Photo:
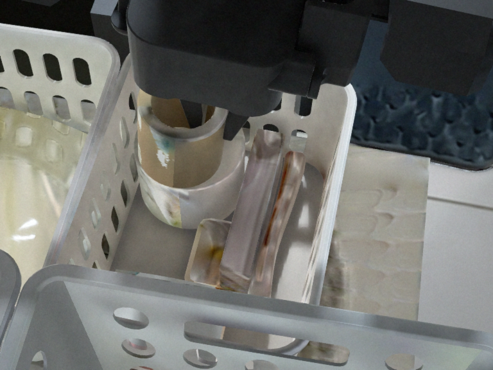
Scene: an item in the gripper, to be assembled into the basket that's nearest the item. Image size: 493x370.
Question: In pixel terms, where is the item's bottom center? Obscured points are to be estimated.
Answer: [180, 151]

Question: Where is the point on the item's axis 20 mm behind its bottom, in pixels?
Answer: [181, 128]

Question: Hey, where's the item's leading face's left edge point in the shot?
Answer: [137, 152]

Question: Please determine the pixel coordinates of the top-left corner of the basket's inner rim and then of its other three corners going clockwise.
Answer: [139, 39], [354, 78], [299, 356], [39, 299]

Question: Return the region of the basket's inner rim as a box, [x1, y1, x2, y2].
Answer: [39, 39, 354, 356]

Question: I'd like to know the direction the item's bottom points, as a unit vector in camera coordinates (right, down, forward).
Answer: [-0.10, 0.50, 0.86]

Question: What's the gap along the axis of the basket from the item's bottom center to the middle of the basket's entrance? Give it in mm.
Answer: 7.7 mm

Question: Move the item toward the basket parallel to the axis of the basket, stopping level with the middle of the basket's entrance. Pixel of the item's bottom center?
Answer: [181, 160]

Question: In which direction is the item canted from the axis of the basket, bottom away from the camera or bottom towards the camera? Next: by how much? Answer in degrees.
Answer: 2° away

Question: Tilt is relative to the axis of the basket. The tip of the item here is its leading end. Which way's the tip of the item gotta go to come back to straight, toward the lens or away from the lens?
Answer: Toward

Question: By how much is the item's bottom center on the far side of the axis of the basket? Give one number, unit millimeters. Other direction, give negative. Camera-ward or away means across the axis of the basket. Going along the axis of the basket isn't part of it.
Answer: 11.9

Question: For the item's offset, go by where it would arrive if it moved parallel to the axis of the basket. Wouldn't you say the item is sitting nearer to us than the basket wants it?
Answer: No
